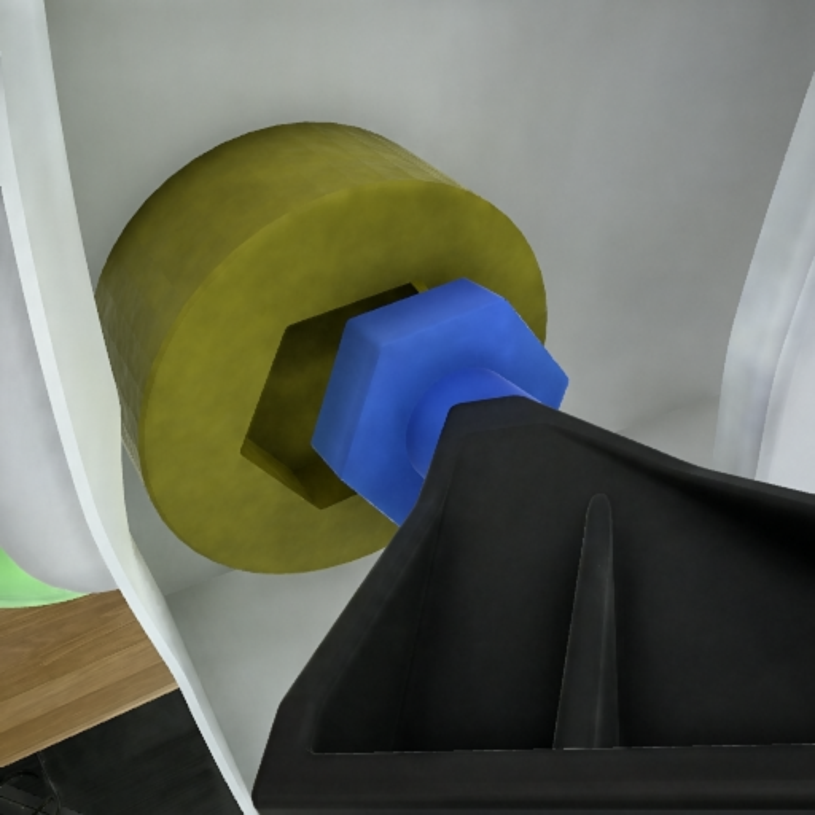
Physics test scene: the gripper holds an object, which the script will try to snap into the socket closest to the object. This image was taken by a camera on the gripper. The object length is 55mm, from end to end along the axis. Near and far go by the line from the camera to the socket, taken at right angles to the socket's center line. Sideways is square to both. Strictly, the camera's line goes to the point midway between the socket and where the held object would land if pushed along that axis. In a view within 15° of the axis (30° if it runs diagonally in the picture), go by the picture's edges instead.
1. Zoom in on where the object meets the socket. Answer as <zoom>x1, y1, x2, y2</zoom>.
<zoom>110, 90, 610, 590</zoom>
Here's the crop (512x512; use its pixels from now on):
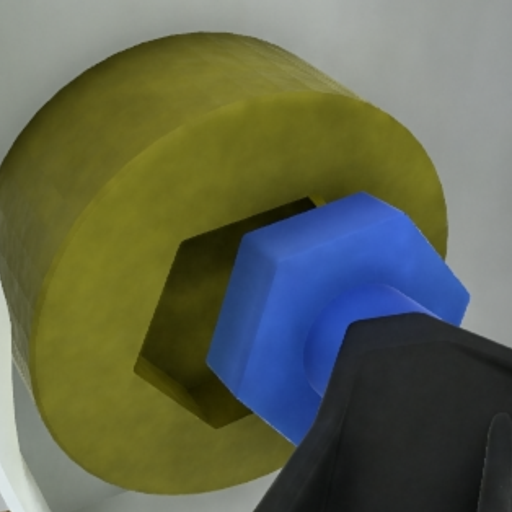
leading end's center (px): (321, 313)
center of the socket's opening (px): (263, 318)
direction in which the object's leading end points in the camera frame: [-0.46, -0.39, 0.80]
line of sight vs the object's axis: 37 deg
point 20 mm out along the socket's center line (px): (316, 376)
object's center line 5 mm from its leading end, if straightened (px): (335, 327)
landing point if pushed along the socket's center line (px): (300, 291)
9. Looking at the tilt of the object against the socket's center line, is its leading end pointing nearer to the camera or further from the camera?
further
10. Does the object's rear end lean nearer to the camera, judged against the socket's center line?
yes
